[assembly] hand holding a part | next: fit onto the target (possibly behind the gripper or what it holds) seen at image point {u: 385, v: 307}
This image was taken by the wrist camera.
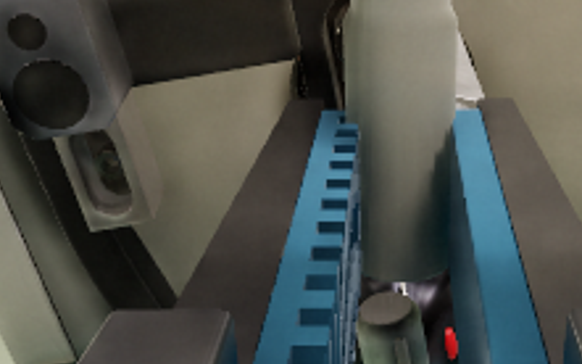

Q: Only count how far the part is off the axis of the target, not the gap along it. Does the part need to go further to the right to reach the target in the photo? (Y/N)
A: N

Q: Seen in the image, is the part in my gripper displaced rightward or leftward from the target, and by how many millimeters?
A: Rightward, 2.6 mm

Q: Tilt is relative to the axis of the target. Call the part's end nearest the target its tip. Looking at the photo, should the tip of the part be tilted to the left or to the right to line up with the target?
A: To the right.

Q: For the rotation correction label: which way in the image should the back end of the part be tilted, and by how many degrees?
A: Left, 9°

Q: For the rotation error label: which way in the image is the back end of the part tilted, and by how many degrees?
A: Right, 9°

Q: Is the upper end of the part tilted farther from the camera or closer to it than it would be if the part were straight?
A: farther

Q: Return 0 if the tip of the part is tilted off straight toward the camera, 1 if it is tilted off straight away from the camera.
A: 0
